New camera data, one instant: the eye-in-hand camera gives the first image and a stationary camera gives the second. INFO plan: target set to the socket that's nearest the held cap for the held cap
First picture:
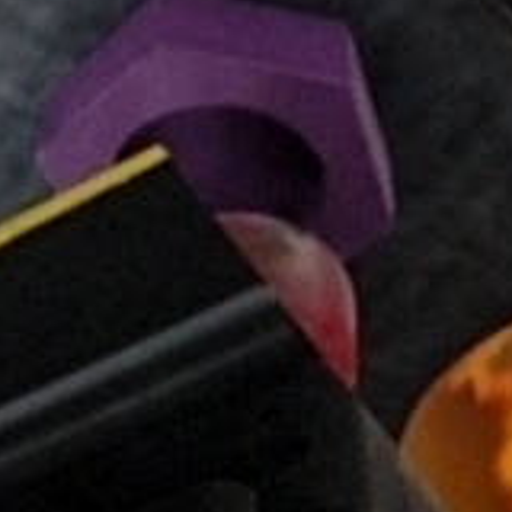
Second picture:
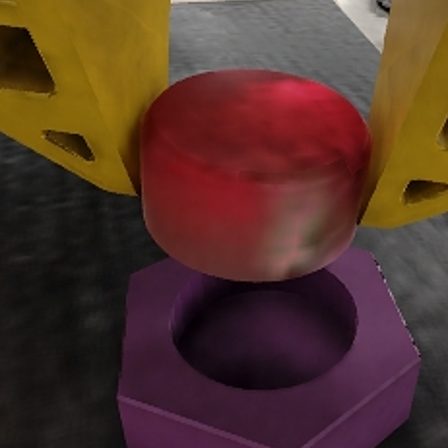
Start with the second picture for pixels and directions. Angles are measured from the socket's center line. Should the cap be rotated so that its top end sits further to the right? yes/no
no
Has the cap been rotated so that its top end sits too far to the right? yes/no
yes
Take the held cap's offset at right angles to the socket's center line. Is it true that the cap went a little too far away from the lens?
No
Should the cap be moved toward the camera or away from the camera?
away from the camera
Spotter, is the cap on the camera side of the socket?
Yes
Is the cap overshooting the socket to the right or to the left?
left
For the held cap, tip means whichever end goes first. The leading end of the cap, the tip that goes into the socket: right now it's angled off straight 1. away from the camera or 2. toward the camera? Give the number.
1
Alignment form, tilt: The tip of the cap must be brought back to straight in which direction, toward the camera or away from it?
The tip must be brought back 3° toward the camera.
